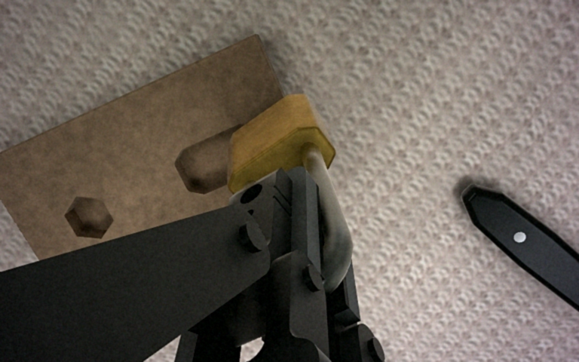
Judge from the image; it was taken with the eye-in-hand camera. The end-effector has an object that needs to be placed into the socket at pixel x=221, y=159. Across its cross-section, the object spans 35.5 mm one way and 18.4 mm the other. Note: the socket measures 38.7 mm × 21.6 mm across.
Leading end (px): (274,131)
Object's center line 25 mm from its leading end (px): (279,161)
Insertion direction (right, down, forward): [-0.01, -0.27, 0.96]
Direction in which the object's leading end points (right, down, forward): [-0.10, -0.49, 0.87]
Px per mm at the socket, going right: 2.4
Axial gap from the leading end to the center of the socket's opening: 20 mm
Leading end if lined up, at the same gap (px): (215,171)
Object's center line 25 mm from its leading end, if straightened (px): (272,145)
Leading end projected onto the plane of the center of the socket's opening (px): (275,123)
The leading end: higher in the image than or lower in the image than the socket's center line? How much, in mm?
Higher, 15 mm
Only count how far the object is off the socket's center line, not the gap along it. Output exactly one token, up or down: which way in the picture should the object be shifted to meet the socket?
down
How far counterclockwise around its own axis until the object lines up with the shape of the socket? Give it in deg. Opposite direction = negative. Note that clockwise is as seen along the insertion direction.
-12
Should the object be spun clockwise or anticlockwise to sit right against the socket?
clockwise
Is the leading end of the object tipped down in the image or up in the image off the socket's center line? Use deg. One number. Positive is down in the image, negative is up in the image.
-13
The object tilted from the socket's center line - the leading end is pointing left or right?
Left
